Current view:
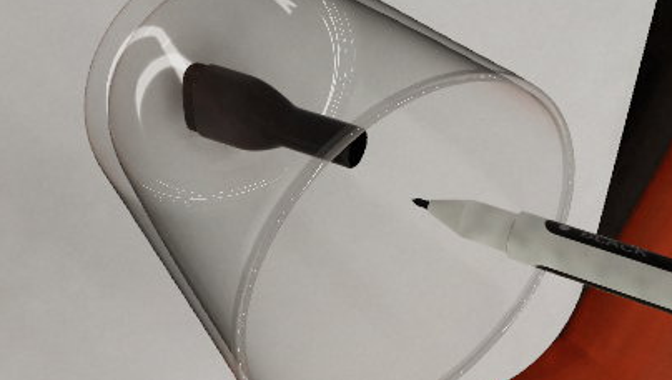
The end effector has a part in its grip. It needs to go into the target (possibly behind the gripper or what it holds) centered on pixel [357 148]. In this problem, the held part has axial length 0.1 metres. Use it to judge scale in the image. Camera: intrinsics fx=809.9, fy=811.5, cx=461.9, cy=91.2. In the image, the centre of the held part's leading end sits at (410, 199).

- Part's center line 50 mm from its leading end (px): (625, 270)
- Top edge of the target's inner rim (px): (363, 130)
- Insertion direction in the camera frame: [-0.92, -0.25, 0.29]
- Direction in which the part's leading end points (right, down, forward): [-0.90, -0.24, 0.35]
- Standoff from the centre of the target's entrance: 17.4 mm
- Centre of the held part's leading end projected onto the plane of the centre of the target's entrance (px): (343, 177)
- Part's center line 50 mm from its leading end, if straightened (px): (627, 269)
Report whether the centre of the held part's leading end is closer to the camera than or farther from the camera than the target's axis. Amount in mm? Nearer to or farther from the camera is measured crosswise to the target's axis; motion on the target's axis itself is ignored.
Closer, 2.7 mm
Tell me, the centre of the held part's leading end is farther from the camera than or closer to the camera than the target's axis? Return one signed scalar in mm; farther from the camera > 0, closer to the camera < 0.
-2.7
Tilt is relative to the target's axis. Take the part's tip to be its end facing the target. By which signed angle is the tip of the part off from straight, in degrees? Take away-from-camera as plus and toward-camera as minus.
+3.8°
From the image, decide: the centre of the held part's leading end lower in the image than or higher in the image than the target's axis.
Lower
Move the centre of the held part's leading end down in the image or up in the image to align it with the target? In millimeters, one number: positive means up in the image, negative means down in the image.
7.5
